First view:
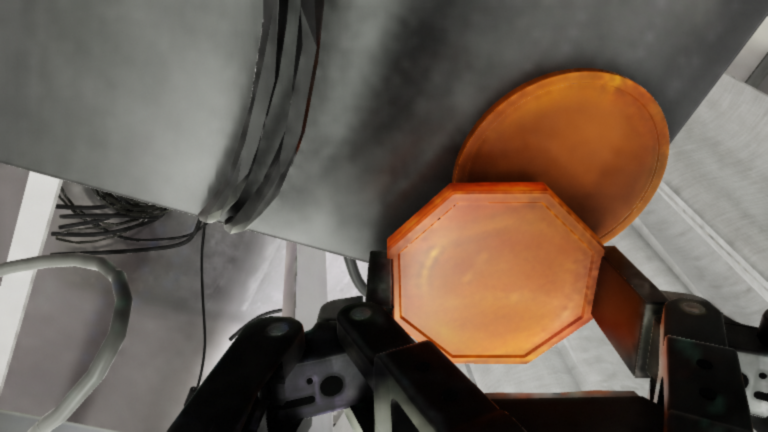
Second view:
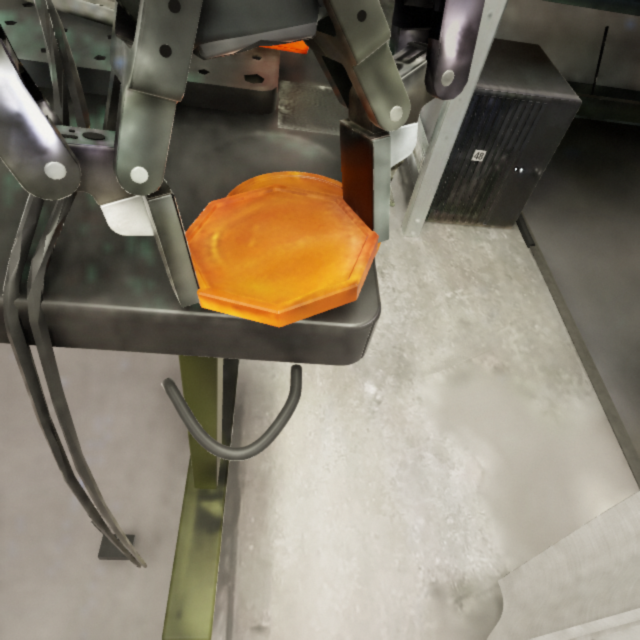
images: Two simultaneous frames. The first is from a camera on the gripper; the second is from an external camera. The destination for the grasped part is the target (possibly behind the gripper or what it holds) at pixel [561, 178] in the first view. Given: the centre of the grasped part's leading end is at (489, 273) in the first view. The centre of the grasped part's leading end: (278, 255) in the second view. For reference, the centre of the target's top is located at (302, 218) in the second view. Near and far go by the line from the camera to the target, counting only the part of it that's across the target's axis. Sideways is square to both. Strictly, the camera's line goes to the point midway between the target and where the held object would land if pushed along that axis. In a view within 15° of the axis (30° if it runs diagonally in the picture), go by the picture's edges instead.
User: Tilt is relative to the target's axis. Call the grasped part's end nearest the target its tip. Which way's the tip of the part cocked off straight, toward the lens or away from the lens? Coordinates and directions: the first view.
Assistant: Away
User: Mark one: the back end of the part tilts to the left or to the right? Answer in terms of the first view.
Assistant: left
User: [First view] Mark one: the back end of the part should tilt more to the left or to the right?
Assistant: right
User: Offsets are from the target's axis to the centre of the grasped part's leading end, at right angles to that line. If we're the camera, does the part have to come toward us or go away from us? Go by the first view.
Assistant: toward us
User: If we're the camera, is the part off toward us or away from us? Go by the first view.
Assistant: away from us
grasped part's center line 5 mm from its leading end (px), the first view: (492, 282)
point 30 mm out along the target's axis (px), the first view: (608, 235)
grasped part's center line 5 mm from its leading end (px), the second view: (277, 243)
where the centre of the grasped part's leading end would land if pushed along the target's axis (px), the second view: (276, 274)
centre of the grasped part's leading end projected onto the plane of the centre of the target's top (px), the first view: (481, 254)
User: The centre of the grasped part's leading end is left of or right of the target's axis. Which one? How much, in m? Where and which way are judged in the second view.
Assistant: left, 0.0073 m
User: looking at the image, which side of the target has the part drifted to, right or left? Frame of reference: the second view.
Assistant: left
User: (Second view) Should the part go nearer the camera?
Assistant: No
